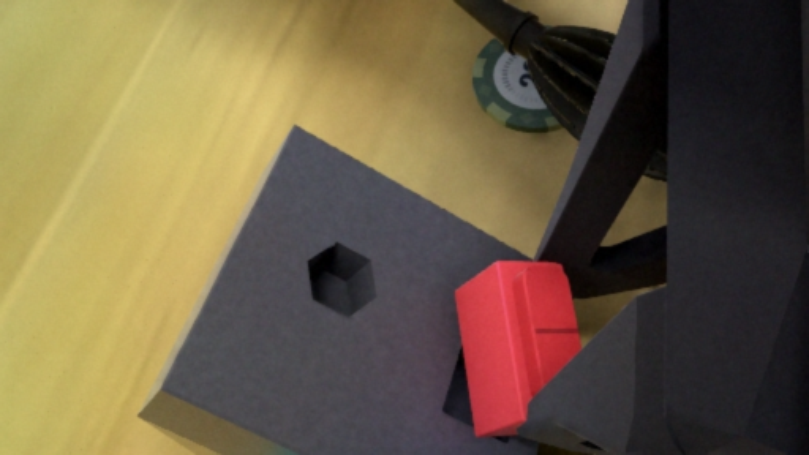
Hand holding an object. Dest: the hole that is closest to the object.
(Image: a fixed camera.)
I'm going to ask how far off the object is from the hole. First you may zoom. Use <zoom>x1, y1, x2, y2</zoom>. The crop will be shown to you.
<zoom>390, 195, 650, 455</zoom>
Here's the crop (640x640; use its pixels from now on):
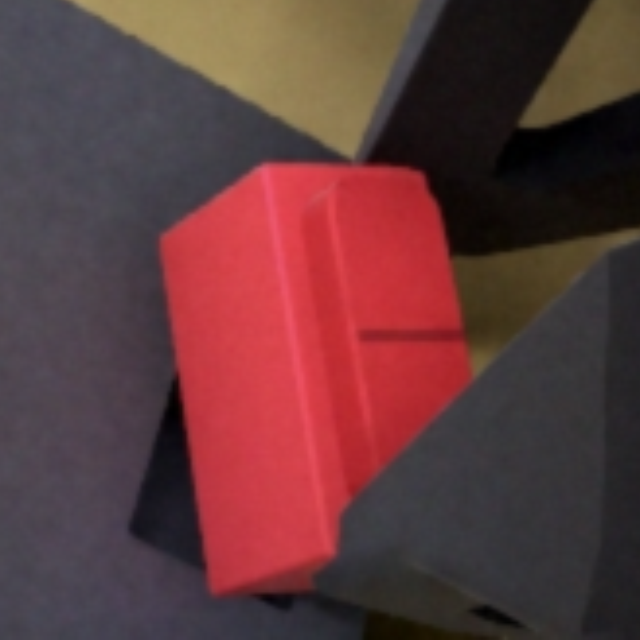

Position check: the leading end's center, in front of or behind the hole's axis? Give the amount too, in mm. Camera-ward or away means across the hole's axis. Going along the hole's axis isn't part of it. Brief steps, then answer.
Leading end at (262, 408), hole at (257, 404)
Gap along the axis ≈ 2.0 mm
Pushed straight in, it lands at (250, 413)
Its miss has a component of 9.7 px toward the viewer
Scale that way ≈ 9.4 px/mm
Offset = 9.7 / 9.4 = 1.0 mm
=> 1.0 mm in front

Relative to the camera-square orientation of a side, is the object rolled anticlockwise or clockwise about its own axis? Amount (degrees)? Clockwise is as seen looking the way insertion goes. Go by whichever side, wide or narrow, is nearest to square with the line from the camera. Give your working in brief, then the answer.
Across its leading end, its midline runs from (235, 235) to (292, 592)
Square to the camera, that would run from (181, 245) to (346, 575)
So it's rolled about 21° clockwise
=> 21° clockwise

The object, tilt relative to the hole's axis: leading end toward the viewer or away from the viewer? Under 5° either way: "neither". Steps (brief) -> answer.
Leading end at (262, 408)
20 mm back along its center line: (384, 348)
If it were straight, that would be at (394, 347)
The difference has a component of 9.1 px toward the viewer
At about 10.0 px/mm, that's 9.1 / 10.0 = 0.9 mm
Its tail end leans asin(0.9 / 20) = 3° that way, so its leading end points away from the viewer
=> neither

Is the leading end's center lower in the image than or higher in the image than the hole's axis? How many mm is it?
0.5 mm lower

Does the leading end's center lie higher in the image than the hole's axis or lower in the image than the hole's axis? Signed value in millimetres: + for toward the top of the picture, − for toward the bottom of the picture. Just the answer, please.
-0.5

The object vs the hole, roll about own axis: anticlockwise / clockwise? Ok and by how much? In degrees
27° anticlockwise
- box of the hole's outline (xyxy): [126, 209, 373, 614]
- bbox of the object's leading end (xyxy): [157, 234, 370, 597]
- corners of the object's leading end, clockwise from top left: (157, 234), (310, 235), (370, 586), (210, 597)
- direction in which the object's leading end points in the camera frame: [-0.38, 0.37, 0.85]
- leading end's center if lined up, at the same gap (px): (269, 398)
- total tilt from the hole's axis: 3°
